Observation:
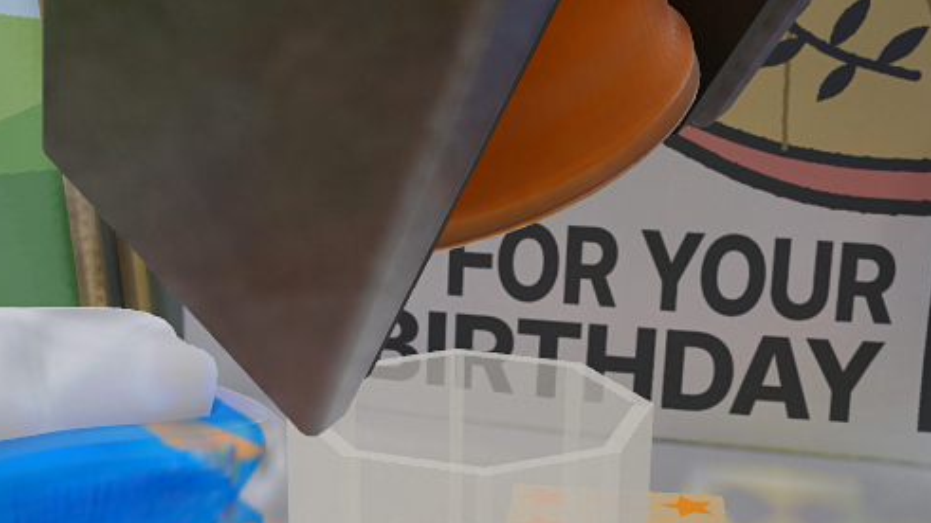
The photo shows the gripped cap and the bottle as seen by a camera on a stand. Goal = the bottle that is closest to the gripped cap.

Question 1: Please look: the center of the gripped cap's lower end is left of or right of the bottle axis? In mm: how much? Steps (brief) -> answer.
Lower end at (471, 136), bottle at (470, 404)
Gap along the axis ≈ 21.3 mm
Pushed straight on, it lands at (464, 408)
Its miss has a component of 5.7 px left
Scale that way ≈ 12.9 px/mm
Offset = 5.7 / 12.9 = 0.4 mm
Answer: left, 0.4 mm
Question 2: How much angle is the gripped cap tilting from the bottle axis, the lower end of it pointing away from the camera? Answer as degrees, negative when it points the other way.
14
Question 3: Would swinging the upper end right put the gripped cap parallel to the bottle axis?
yes
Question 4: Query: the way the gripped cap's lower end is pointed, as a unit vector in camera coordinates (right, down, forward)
[0.34, 0.80, 0.50]
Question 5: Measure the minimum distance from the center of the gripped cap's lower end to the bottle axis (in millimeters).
1.1 mm
